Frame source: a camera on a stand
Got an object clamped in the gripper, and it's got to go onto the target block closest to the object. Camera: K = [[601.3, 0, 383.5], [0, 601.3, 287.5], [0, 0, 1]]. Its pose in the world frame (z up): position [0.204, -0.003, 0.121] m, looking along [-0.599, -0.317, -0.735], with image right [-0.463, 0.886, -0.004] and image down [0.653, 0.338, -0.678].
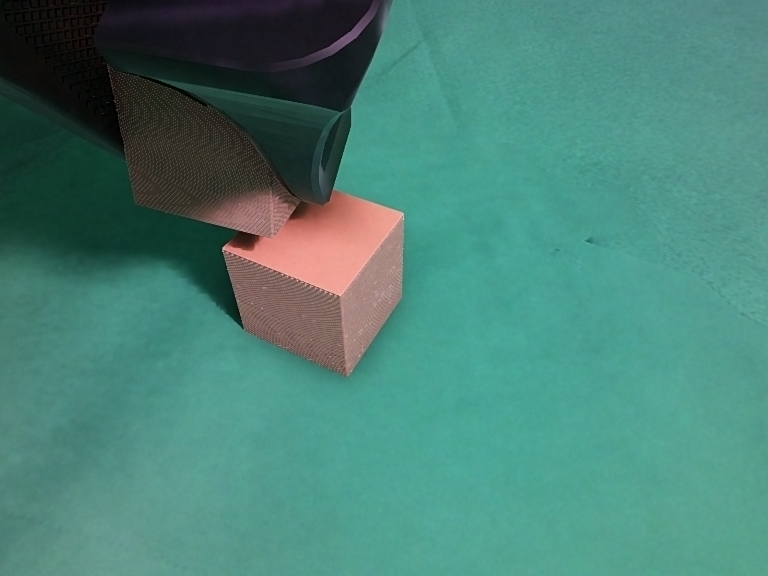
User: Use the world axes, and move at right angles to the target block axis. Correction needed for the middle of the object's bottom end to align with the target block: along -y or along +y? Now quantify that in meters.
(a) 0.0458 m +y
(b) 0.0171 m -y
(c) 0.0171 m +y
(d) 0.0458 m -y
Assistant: c

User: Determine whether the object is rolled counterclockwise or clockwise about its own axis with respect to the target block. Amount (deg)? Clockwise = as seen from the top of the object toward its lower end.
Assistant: Counterclockwise, 11.9°

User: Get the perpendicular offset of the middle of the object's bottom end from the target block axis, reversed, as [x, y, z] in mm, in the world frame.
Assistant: [-4.4, 17.1, 0.0]

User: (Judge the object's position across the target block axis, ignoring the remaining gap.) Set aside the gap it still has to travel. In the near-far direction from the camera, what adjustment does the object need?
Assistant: Move it nearer the camera.

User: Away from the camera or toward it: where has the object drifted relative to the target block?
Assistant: Away from it

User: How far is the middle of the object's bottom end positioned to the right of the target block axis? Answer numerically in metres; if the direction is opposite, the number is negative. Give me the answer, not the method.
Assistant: -0.0158

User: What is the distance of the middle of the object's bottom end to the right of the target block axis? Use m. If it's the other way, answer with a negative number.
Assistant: -0.0158

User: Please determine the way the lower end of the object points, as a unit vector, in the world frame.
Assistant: [0.15, -0.03, -0.99]

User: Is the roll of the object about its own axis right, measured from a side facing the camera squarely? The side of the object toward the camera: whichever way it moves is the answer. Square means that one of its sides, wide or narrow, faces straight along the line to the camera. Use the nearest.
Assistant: No

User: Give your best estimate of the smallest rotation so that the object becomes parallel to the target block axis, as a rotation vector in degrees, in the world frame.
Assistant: [2, 9, 0]

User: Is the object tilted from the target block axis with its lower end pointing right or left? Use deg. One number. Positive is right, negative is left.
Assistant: -7.2

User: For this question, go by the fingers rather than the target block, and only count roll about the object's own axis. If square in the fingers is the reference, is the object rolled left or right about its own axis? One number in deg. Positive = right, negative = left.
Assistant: -0.9

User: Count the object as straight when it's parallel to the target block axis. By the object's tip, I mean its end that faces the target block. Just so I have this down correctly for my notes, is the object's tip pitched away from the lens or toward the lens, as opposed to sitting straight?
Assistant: Toward

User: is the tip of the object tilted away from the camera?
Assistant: no
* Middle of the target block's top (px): (315, 229)
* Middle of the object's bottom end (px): (235, 187)
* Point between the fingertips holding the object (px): (243, 139)
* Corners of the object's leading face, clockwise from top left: (134, 205), (204, 143), (323, 171), (273, 239)
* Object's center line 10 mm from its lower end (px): (232, 145)
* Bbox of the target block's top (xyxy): [219, 175, 405, 296]
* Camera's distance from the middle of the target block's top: 13.8 cm
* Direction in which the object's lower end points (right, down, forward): [-0.10, 0.76, 0.65]
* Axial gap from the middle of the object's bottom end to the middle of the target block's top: 0.0090 m
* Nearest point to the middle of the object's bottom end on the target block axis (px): (311, 198)
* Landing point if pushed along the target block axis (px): (242, 218)
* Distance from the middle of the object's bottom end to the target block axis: 0.0177 m
